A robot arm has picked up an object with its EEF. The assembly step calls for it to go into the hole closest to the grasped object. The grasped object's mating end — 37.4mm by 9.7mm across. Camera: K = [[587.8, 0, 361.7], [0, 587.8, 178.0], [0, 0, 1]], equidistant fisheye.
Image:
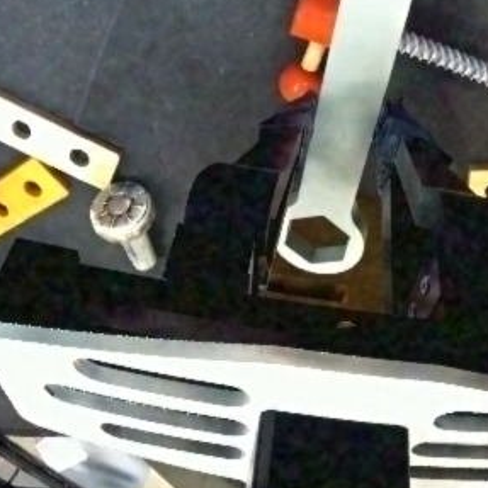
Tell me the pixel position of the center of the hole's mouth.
x=305, y=287

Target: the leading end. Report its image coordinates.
x=311, y=263

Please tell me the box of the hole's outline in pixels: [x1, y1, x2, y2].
[261, 271, 347, 303]

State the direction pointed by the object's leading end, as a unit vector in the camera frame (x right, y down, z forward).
[-0.21, 0.75, 0.62]

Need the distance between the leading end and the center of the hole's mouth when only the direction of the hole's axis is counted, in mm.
19

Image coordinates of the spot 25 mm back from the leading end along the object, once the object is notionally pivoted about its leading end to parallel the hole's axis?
x=323, y=221

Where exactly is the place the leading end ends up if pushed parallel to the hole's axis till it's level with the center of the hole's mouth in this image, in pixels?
x=304, y=291

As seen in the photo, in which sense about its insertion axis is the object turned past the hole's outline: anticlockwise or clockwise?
clockwise

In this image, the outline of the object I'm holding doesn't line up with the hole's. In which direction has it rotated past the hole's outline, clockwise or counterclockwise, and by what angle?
Clockwise, 10°.

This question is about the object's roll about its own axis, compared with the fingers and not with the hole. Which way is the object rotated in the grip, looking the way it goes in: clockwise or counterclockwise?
clockwise

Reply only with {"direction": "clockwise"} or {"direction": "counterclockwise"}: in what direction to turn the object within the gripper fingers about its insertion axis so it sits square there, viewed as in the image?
{"direction": "counterclockwise"}

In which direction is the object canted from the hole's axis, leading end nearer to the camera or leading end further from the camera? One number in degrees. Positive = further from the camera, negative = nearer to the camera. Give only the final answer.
0
